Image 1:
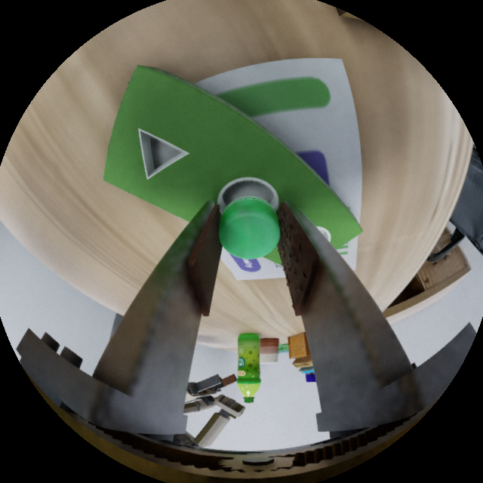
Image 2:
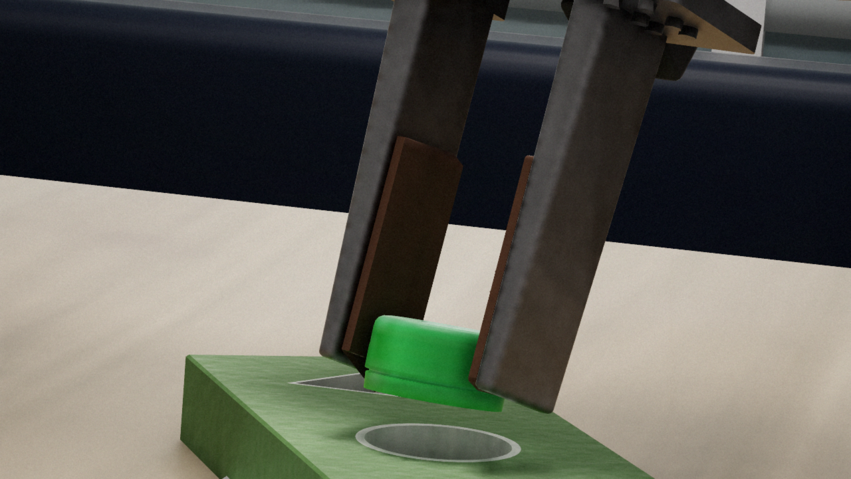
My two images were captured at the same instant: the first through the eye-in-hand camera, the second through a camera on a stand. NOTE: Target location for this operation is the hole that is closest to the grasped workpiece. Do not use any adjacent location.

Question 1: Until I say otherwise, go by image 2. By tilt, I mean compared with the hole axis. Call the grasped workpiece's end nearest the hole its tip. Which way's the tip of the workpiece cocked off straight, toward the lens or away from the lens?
Toward
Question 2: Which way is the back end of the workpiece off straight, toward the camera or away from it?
Away from the camera, by 9°.
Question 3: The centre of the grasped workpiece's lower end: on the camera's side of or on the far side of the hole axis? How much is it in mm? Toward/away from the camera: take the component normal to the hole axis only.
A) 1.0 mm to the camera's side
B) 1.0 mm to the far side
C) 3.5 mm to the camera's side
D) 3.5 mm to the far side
C
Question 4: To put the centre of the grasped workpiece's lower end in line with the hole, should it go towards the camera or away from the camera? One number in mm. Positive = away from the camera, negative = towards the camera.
+3.5
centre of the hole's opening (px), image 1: (248, 204)
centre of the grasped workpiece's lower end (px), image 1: (249, 221)
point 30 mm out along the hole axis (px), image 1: (249, 245)
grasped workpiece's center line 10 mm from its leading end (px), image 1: (249, 231)
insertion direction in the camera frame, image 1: [0.01, -0.75, 0.66]
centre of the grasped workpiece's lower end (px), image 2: (432, 399)
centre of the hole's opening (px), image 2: (438, 442)
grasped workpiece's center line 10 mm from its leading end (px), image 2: (441, 351)
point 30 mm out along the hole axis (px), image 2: (449, 300)
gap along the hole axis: 9.8 mm
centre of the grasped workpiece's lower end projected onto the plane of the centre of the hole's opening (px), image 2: (429, 445)
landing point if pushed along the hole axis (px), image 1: (248, 209)
